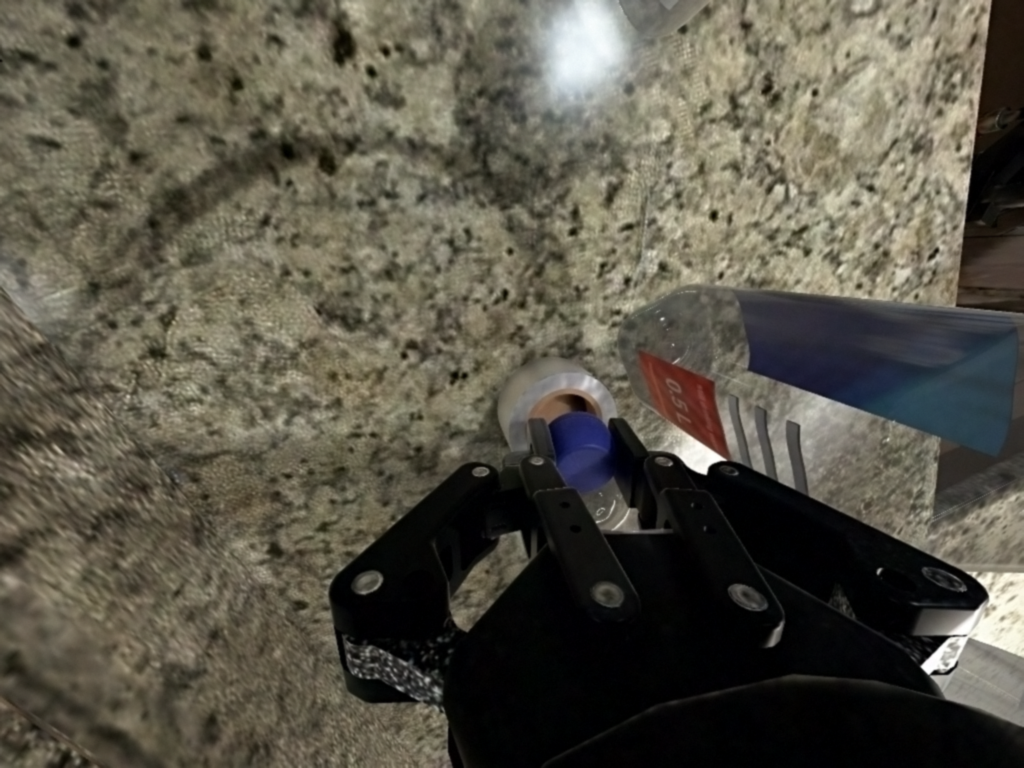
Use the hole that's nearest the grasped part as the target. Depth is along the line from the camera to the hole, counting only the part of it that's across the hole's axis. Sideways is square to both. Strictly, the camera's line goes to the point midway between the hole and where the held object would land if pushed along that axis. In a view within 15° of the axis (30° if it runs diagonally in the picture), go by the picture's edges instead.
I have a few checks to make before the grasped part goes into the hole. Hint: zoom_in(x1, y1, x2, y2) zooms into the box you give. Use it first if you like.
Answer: zoom_in(490, 360, 620, 490)
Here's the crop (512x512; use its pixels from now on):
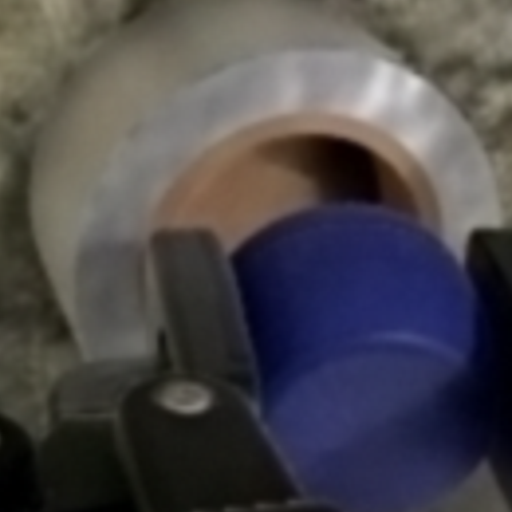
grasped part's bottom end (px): [331, 304]
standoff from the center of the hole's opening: 15 mm
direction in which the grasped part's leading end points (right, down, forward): [-0.04, -0.50, 0.87]
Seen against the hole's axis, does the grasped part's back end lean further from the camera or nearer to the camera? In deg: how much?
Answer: further, 3 deg
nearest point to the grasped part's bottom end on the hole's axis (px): [337, 317]
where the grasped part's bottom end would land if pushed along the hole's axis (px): [288, 251]
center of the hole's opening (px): [293, 264]
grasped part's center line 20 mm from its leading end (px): [366, 423]
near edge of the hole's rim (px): [215, 168]
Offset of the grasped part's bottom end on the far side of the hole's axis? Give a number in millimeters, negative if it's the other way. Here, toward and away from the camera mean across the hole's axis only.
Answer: -2
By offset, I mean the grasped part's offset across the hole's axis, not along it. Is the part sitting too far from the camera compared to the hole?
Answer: No
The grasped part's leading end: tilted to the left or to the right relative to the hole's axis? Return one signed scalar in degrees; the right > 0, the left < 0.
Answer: 15
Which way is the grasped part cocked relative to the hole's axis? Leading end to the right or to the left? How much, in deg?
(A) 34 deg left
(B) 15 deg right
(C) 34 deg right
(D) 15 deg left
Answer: B
